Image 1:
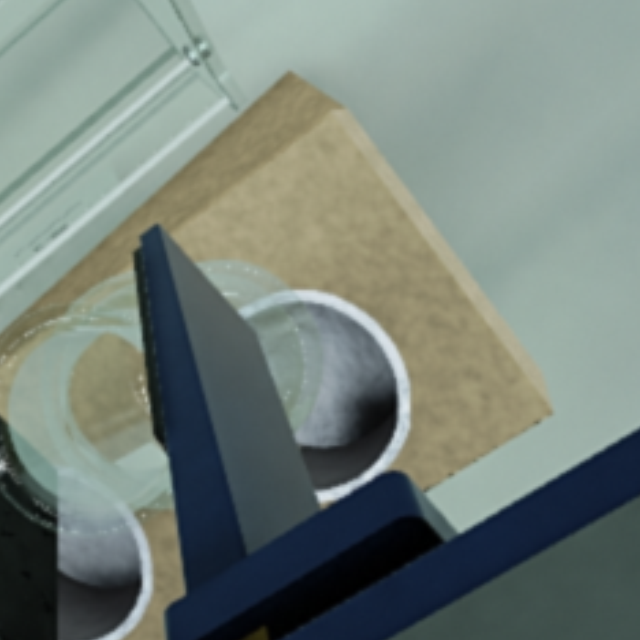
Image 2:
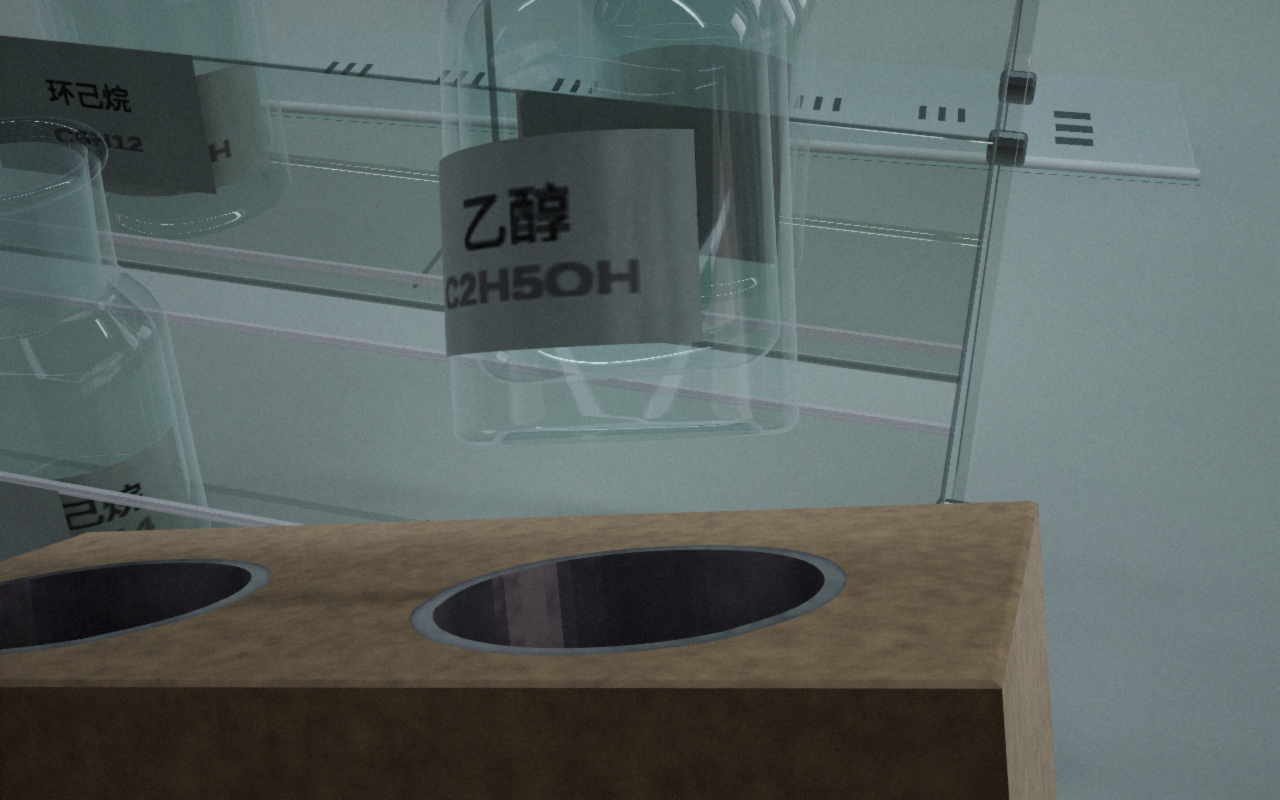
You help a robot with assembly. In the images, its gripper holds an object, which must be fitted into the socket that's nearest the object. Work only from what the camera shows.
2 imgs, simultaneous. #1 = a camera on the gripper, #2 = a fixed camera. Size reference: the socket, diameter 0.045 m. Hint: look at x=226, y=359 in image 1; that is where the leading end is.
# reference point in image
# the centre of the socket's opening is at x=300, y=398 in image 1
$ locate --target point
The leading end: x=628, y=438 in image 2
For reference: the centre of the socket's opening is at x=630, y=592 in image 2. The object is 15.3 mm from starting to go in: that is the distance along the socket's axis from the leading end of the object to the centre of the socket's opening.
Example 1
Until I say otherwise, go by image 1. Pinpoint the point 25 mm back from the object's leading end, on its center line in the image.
x=195, y=372
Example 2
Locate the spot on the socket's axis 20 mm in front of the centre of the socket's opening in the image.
x=288, y=420
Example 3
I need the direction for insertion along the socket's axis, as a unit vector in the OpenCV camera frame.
[0.28, -0.20, 0.94]
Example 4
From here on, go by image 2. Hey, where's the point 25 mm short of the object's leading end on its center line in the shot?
x=620, y=241
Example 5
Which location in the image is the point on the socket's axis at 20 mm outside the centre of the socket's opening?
x=614, y=420
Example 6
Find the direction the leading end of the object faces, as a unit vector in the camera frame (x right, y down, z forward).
[0.04, 1.00, -0.01]
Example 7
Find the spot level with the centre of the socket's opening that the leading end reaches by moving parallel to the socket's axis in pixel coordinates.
x=638, y=558
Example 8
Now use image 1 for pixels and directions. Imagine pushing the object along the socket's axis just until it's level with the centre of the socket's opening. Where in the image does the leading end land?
x=238, y=346
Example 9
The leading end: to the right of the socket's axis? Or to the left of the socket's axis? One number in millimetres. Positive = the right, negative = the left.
-15
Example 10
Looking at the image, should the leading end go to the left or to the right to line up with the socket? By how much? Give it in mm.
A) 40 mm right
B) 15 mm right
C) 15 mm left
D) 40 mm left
B
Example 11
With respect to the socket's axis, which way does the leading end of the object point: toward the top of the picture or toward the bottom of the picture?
down
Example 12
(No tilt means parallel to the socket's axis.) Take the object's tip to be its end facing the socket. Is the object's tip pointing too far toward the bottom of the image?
Yes
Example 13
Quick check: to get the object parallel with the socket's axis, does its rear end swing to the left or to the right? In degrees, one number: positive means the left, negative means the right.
-4
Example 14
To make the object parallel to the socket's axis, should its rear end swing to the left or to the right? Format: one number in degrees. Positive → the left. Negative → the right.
-4
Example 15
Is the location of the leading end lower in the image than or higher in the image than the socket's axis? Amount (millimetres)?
11 mm higher
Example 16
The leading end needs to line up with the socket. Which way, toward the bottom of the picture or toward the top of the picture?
down
